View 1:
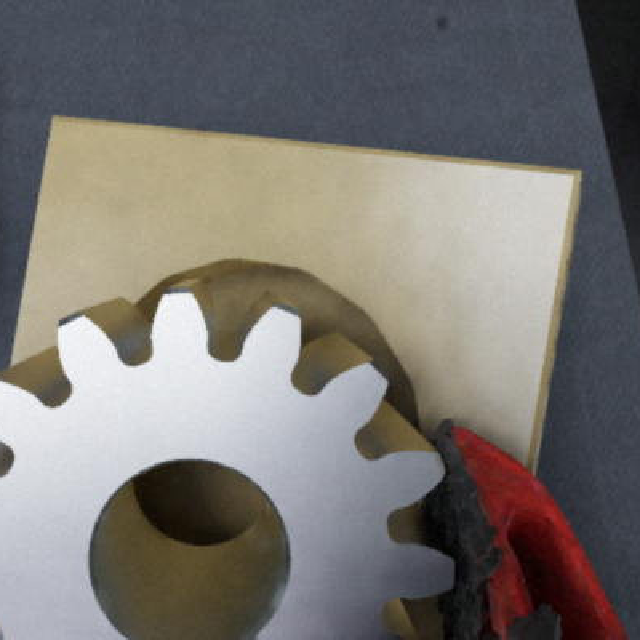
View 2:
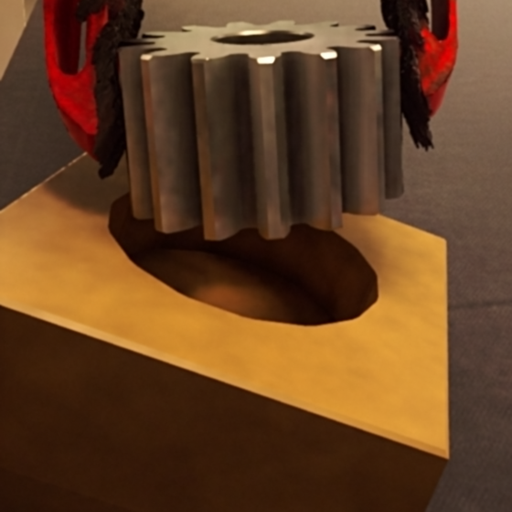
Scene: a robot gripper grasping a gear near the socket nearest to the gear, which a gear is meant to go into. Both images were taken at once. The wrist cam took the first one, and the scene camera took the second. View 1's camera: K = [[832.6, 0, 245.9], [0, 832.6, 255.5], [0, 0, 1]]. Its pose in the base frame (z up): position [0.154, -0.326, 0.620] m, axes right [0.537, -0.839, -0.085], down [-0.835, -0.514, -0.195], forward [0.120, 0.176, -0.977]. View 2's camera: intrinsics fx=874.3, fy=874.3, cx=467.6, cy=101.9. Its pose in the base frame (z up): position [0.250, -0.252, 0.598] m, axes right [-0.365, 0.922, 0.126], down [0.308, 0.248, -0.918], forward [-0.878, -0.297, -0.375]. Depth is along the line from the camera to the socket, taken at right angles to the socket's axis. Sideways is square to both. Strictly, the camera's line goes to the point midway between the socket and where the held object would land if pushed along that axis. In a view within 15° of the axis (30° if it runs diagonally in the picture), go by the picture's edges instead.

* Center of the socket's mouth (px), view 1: (237, 443)
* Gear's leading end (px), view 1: (203, 474)
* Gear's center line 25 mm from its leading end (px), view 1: (189, 558)
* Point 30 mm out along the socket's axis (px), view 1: (104, 492)
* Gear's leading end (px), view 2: (271, 193)
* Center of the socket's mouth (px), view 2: (250, 246)
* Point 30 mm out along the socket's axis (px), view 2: (315, 75)
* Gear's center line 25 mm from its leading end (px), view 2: (263, 38)
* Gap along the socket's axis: 8.8 mm
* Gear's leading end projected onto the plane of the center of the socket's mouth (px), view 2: (253, 241)
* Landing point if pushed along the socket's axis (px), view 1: (234, 461)

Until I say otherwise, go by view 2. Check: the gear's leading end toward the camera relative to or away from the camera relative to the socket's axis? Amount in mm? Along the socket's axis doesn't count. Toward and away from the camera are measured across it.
Away, 2.2 mm

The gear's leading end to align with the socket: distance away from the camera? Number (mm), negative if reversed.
-2.2

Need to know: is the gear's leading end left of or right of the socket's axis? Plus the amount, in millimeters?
Right, 0.2 mm

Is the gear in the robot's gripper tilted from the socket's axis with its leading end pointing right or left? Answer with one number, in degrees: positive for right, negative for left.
+22

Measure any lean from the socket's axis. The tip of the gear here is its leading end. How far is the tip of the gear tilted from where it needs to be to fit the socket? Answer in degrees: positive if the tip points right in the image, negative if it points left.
+22°

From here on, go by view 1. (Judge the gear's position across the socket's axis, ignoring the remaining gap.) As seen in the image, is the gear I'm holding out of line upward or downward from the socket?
downward

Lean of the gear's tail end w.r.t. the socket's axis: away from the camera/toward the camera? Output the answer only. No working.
Toward

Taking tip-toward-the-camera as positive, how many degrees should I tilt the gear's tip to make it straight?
19 degrees
